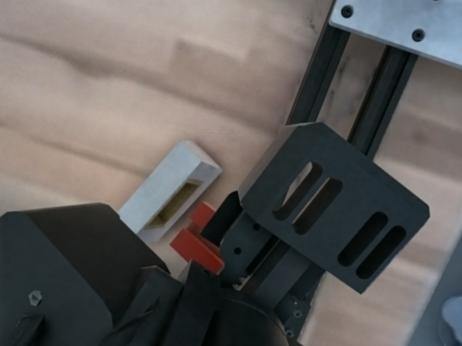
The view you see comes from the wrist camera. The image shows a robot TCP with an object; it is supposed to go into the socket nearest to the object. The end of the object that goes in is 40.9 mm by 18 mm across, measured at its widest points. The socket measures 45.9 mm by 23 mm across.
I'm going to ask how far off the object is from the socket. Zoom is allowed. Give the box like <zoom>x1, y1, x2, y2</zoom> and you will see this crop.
<zoom>120, 140, 240, 260</zoom>
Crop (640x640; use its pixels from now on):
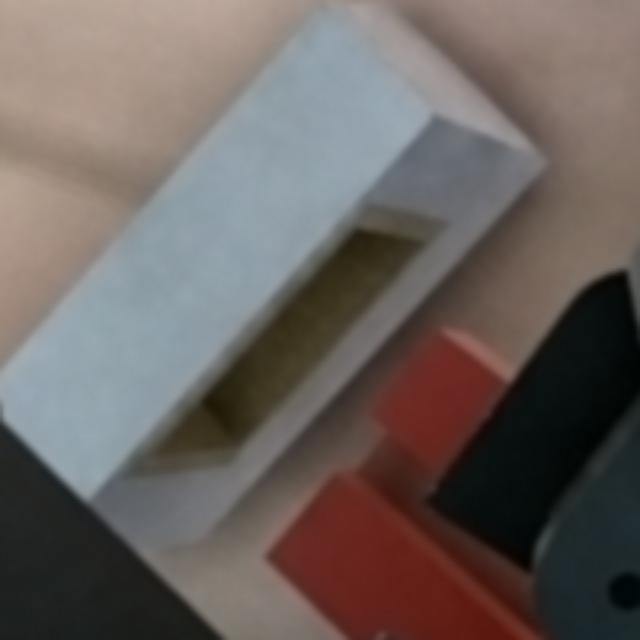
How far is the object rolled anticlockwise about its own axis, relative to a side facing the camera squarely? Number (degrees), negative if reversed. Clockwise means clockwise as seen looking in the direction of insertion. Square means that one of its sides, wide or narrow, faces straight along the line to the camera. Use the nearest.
12.8
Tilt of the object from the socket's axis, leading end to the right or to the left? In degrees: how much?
8.4 degrees left
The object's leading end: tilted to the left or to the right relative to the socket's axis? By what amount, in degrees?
8.4 degrees left
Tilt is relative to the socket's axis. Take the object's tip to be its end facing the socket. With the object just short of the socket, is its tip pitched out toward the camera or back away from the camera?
Out toward the camera
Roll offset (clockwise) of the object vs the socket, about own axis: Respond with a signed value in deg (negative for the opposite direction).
7.5
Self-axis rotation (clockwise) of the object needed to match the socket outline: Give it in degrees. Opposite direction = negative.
-7.5
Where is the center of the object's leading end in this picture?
[367, 437]
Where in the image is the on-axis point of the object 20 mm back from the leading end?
[470, 527]
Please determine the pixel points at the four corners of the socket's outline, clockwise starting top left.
[356, 227], [427, 241], [237, 448], [147, 457]
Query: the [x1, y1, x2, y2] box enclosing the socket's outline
[147, 227, 427, 457]
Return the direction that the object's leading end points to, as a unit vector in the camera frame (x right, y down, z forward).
[-0.77, -0.60, 0.23]
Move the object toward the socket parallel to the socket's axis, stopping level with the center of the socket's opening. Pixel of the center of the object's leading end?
[292, 346]
